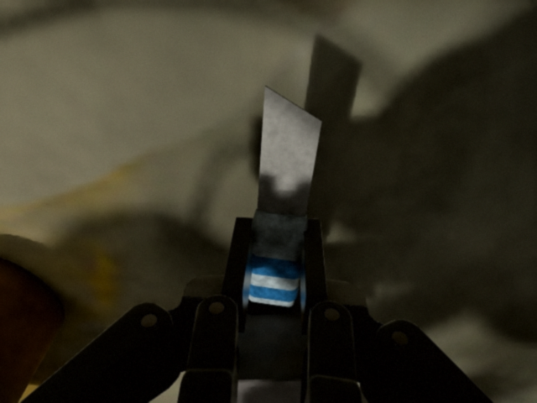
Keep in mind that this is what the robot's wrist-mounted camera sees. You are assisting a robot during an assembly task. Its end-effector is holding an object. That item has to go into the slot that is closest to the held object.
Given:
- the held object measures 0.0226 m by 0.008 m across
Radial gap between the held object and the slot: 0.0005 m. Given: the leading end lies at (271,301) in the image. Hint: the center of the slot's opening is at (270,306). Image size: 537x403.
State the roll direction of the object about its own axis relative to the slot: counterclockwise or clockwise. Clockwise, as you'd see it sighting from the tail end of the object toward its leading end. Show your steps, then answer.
Across its leading end, its midline runs from (249,298) to (292,304)
Matched to the slot, that would run from (249,299) to (292,302)
So it's rolled about 5° clockwise
Answer: clockwise
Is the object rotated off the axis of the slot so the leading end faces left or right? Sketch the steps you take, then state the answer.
Leading end at (271,301)
50 mm back along its center line: (280,219)
If it were straight, that would be at (257,217)
The difference has a component of 22.3 px right
At about 2.67 px/mm, that's 22.3 / 2.67 = 8.4 mm
Its tail end leans asin(8.4 / 50) = 10° that way, so its leading end points left
Answer: left
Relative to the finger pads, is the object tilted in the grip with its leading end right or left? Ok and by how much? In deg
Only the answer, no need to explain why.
left, 3 degrees
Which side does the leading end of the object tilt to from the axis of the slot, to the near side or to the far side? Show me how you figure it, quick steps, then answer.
If it were straight, the object would be seen about 38° from end-on
It's seen about 36° from end-on
Its tail end leans 38 - 36 = 2° to the near side, so its leading end points to the far side
Answer: far side
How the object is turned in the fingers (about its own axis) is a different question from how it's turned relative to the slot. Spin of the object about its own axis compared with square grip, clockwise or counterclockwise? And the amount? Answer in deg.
clockwise, 4 degrees
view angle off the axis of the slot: 37 degrees
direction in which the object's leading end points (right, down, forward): [-0.07, 0.78, 0.62]
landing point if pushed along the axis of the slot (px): (271,307)
